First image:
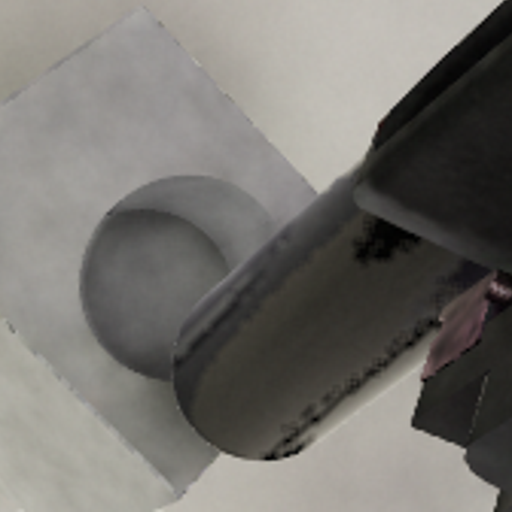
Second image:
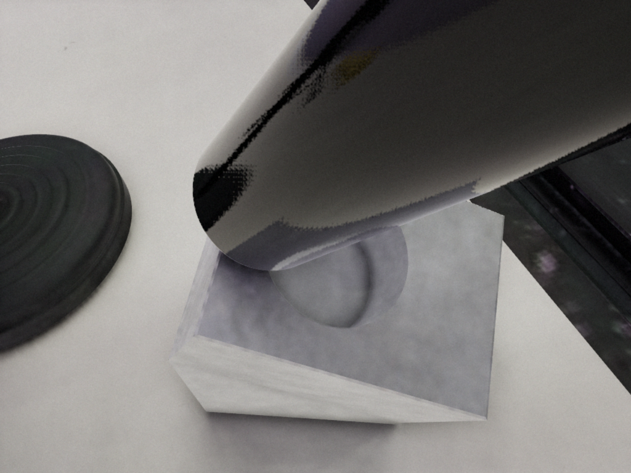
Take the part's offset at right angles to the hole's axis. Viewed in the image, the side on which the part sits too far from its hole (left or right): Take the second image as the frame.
Left

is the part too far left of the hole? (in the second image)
yes

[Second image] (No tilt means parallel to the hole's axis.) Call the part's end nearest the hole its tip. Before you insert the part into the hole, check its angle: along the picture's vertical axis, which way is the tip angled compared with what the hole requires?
Up

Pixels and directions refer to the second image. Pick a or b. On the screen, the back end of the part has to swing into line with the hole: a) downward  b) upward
b

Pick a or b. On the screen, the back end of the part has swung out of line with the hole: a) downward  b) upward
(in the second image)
a

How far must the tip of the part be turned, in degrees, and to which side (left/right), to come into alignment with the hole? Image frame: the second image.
5 degrees, right

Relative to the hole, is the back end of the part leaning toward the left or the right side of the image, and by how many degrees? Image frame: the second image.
Toward the right side, 5 degrees

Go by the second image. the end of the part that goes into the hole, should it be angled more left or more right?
right

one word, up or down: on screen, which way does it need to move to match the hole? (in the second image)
down

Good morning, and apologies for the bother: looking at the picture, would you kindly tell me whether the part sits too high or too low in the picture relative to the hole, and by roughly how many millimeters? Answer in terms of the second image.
Too high, by 9.2 mm
